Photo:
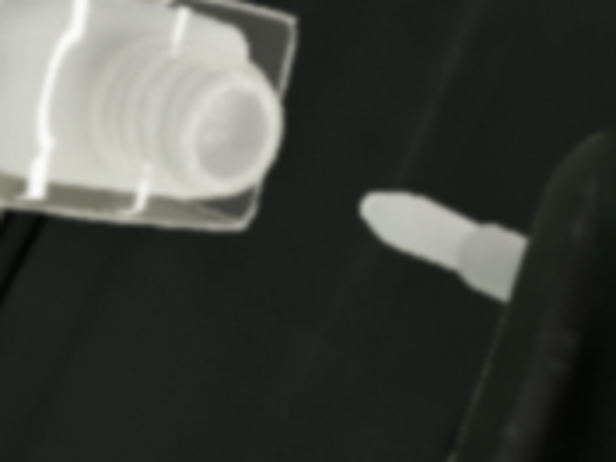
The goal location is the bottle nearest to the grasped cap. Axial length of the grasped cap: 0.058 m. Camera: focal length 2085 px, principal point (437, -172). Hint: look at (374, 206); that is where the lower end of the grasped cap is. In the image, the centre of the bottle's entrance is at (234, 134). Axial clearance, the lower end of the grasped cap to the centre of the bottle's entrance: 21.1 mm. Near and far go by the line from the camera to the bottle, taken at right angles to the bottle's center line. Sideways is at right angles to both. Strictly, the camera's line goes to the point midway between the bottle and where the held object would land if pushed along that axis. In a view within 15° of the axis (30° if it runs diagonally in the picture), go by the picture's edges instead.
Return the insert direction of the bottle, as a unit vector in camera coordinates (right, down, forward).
[-0.68, -0.10, 0.72]

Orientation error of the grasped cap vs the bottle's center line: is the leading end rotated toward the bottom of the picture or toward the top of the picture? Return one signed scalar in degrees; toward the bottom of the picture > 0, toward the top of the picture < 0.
-3

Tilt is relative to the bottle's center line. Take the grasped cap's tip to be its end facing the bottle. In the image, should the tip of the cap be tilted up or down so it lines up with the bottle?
down

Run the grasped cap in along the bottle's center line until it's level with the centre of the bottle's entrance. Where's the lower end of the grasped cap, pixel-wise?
(196, 144)

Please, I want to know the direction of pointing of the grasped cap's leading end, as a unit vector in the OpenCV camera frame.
[-0.62, -0.13, 0.77]

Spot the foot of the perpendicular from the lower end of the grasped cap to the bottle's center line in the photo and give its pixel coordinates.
(412, 194)

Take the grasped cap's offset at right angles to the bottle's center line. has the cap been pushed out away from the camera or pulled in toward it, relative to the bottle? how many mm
pulled in toward the camera, 3.3 mm

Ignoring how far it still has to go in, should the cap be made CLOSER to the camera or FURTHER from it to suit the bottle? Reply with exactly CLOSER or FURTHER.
FURTHER

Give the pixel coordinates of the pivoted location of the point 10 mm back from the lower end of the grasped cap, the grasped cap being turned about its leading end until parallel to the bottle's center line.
(471, 240)

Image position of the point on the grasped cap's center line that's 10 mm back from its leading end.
(463, 246)

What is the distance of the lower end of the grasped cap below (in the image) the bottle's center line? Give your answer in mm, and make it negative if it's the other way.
1.7

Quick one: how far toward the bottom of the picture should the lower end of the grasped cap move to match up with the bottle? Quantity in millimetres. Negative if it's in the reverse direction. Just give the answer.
-1.7

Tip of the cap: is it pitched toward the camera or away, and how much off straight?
Away, 3°

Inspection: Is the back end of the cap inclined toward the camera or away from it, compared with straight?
The back end is inclined 3° toward the camera.
